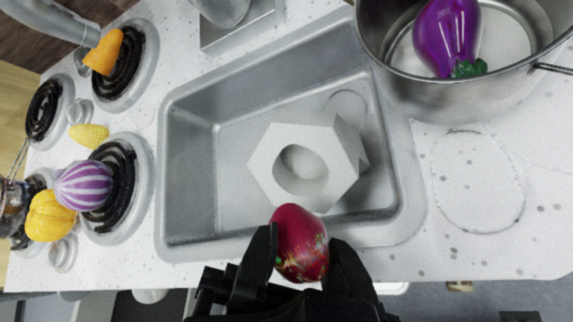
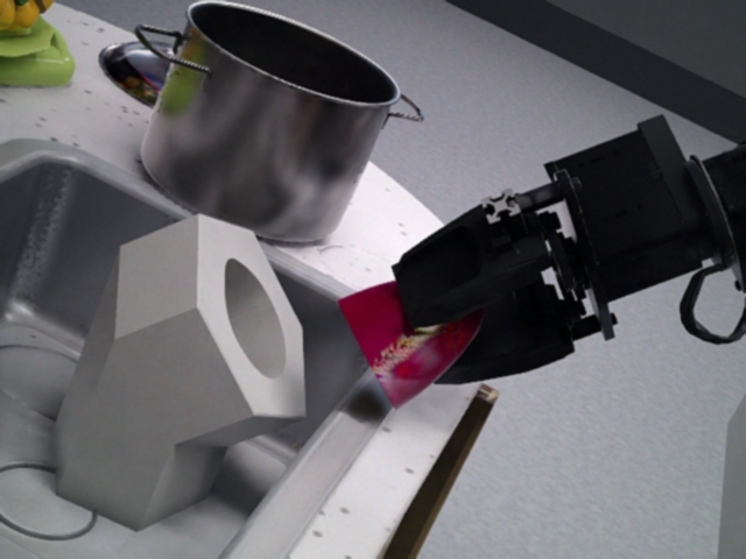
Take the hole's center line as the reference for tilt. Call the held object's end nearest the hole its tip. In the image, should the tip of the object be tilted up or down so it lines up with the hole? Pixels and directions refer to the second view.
up
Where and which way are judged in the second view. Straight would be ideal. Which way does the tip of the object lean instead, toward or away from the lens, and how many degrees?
Toward the lens, 17°
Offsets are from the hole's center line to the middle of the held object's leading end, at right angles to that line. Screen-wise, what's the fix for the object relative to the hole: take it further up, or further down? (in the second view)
Take it further up on the screen.
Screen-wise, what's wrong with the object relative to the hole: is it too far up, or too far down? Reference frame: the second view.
It's too far down on the screen.
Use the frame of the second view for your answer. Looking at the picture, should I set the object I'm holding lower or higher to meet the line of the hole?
higher
